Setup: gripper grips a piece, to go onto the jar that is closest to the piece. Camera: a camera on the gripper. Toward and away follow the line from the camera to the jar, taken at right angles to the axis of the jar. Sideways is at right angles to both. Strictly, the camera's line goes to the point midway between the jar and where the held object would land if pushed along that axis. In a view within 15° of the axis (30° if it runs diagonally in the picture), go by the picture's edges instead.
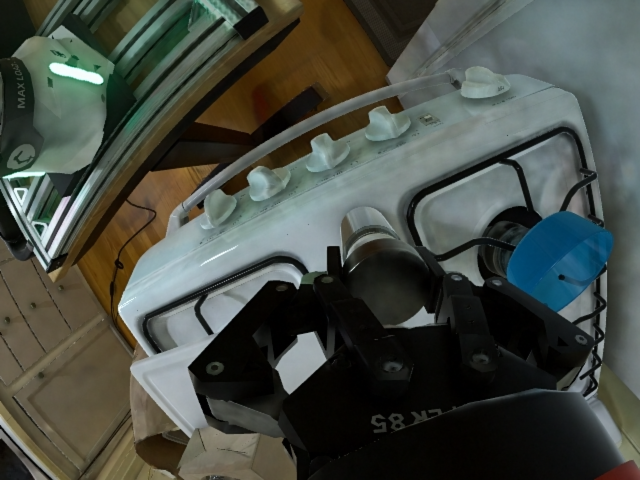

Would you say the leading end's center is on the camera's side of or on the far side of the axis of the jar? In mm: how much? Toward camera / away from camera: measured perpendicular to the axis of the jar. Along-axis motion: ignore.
Camera's side, 8 mm
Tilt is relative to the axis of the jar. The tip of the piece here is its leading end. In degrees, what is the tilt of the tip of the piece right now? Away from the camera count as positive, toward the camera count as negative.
-7°
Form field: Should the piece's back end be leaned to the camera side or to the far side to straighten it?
The back end should be leaned 7° to the camera side.
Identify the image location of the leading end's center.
x=382, y=277
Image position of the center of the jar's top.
x=377, y=266
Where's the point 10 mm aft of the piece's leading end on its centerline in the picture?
x=386, y=287
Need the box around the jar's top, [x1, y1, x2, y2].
[346, 235, 408, 294]
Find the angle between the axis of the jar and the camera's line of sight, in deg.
23°
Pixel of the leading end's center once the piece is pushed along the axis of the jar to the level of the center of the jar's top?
x=374, y=255
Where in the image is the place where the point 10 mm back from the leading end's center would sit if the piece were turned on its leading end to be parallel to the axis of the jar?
x=385, y=285
